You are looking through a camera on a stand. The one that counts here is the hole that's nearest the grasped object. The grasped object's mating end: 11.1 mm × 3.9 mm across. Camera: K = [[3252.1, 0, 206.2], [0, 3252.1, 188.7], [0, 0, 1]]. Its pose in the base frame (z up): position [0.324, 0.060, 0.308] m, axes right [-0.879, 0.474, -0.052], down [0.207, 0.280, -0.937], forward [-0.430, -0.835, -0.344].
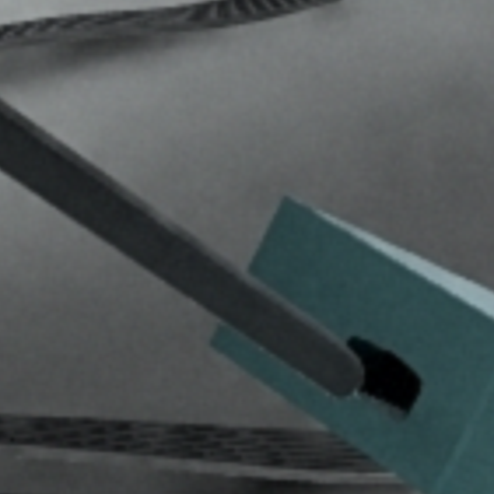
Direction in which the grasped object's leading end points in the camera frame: [0.68, 0.49, 0.55]
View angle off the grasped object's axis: 53 degrees
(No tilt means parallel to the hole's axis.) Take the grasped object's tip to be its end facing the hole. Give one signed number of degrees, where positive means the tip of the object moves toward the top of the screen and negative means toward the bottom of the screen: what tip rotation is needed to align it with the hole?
9
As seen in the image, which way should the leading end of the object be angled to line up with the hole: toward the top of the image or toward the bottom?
top
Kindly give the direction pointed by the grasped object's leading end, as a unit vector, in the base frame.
[-0.73, 0.00, -0.69]
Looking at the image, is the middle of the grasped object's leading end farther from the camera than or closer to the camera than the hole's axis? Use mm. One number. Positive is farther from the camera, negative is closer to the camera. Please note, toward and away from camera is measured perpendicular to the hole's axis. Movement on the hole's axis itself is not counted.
-1.8
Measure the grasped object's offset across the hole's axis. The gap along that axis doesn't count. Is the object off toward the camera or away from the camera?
toward the camera
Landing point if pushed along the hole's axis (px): [387, 388]
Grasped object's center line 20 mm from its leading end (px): [165, 245]
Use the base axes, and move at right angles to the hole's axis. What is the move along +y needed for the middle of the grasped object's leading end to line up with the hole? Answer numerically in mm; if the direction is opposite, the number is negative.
-1.8
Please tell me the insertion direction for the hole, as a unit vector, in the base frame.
[-0.83, 0.00, -0.56]
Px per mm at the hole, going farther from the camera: 7.5
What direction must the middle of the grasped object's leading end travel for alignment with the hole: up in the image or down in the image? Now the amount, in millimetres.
0.6 mm up
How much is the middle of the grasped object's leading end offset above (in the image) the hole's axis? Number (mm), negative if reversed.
-0.6
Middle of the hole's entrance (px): [377, 376]
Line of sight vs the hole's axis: 53 degrees
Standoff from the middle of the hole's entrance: 5.4 mm
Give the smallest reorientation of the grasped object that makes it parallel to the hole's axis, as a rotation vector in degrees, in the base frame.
[0, 9, 0]
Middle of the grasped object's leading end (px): [337, 366]
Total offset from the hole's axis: 1.9 mm
